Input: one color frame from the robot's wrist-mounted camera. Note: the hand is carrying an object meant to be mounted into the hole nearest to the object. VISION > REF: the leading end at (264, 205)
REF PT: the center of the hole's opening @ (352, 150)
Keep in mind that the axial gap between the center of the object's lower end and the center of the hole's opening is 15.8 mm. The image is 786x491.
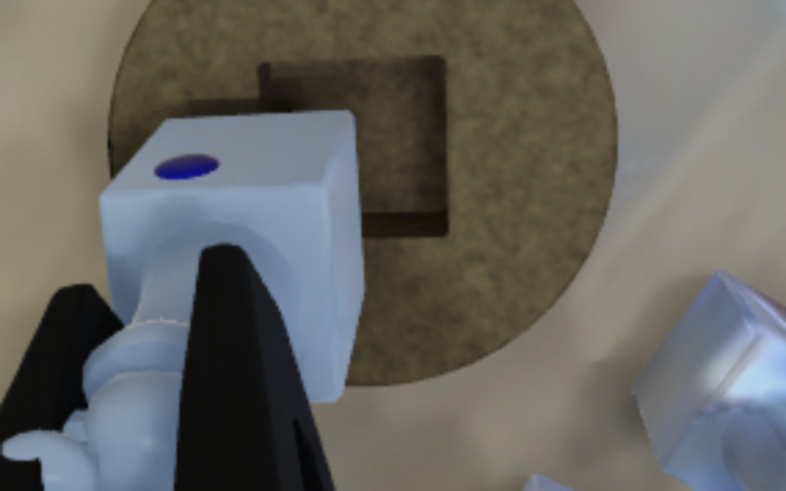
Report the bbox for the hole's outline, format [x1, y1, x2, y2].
[256, 54, 448, 240]

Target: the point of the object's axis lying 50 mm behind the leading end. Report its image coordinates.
(188, 362)

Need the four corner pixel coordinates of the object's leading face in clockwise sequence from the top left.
(162, 118), (353, 108), (365, 293), (180, 296)

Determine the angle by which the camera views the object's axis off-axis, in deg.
19°

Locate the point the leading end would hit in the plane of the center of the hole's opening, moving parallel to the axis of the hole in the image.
(277, 179)

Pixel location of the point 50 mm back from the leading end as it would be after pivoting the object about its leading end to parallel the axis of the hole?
(201, 330)

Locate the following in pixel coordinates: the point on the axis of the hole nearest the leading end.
(345, 174)

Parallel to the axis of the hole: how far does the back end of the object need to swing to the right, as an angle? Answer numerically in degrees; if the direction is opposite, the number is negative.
1

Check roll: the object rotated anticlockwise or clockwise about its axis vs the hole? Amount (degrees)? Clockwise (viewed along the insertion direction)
anticlockwise, 1°

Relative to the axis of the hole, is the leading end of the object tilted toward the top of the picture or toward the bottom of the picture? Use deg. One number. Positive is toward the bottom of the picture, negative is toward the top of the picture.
-4

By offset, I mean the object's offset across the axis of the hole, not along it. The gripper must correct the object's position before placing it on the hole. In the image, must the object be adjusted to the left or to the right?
To the right

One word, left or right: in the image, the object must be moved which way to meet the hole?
right

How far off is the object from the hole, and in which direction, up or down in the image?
4.5 mm down

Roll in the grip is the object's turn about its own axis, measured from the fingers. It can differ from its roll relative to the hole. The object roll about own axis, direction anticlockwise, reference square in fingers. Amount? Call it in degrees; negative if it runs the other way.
-8

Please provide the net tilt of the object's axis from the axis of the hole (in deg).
4°
